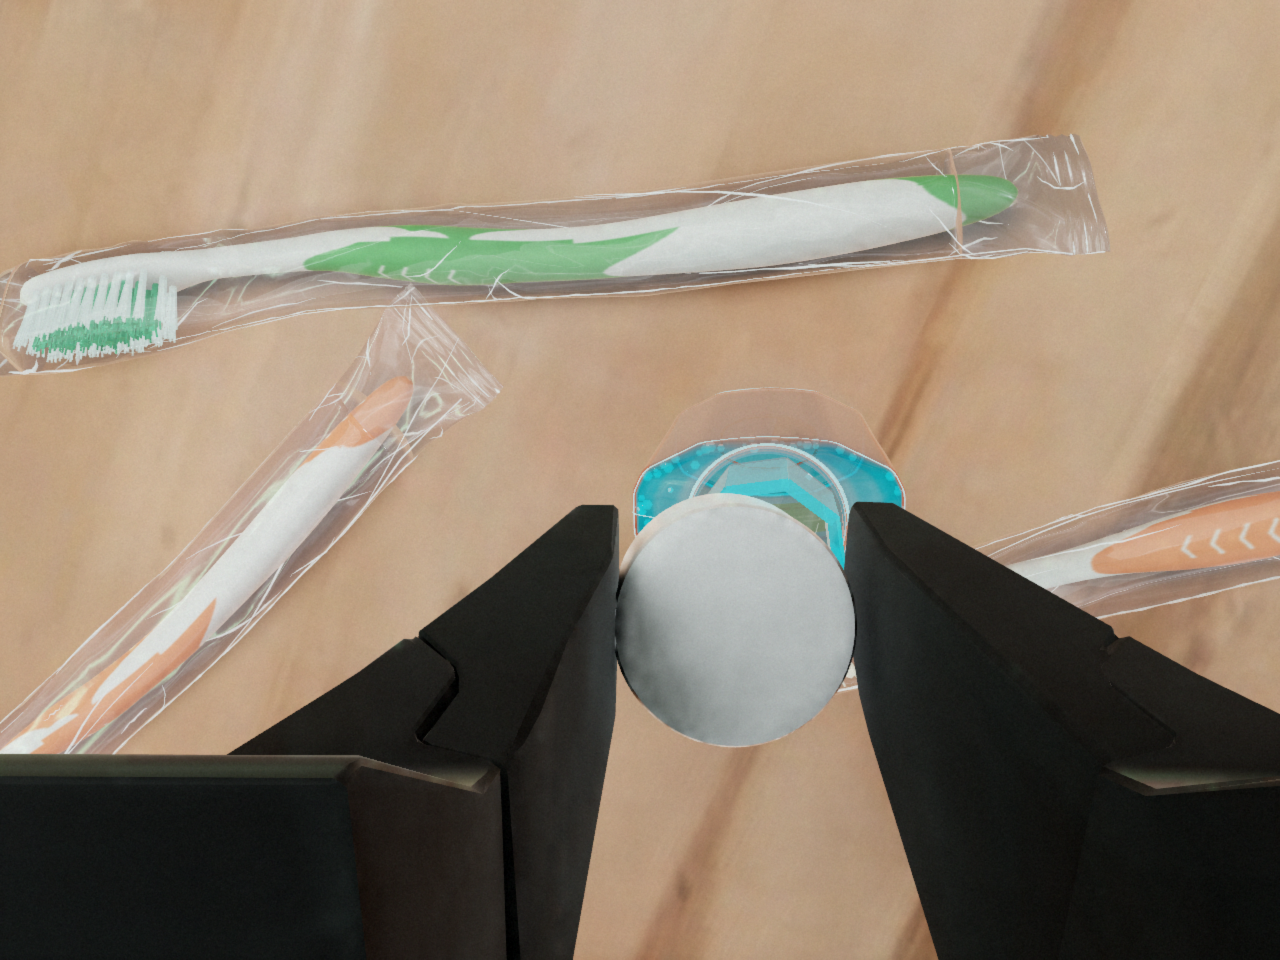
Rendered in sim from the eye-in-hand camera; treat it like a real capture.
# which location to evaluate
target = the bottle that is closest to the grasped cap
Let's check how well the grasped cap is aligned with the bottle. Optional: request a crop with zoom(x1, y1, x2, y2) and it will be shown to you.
zoom(520, 370, 970, 820)
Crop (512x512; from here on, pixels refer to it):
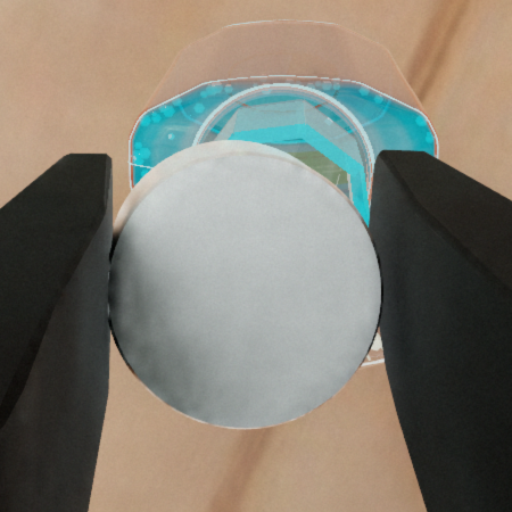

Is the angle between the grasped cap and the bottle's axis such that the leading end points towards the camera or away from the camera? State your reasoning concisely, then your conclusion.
Leading end at (230, 263)
10 mm back along its center line: (237, 277)
If it were straight, that would be at (225, 297)
The difference has a component of 20.3 px towards the camera
At about 11.22 px/mm, that's 20.3 / 11.22 = 1.8 mm
Its rear end leans asin(1.8 / 10) = 10° that way, so its leading end points away from the camera
Answer: Away

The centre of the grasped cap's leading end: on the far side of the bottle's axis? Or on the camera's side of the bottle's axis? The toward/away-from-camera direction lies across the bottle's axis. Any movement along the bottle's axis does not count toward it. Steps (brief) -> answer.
Leading end at (230, 263), bottle at (281, 212)
Gap along the axis ≈ 5.5 mm
Pushed straight on, it lands at (233, 246)
Its miss has a component of 39.2 px away from the camera
Scale that way ≈ 9.91 px/mm
Offset = 39.2 / 9.91 = 4.0 mm
Answer: Far side

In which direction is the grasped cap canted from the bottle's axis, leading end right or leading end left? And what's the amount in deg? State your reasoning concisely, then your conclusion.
Leading end at (230, 263)
10 mm back along its center line: (237, 277)
If it were straight, that would be at (225, 297)
The difference has a component of 10.3 px right
At about 11.77 px/mm, that's 10.3 / 11.77 = 0.9 mm
Its rear end leans asin(0.9 / 10) = 5° that way, so its leading end points left
Answer: Left, 5°

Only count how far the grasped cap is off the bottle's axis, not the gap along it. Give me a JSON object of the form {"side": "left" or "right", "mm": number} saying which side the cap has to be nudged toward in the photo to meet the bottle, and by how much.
{"side": "right", "mm": 4.3}

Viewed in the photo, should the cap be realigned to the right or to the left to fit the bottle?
Right

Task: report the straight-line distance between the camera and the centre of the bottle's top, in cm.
11.8 cm

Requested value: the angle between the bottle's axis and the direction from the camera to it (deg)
15°

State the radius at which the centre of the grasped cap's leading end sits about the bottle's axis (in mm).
5.9 mm
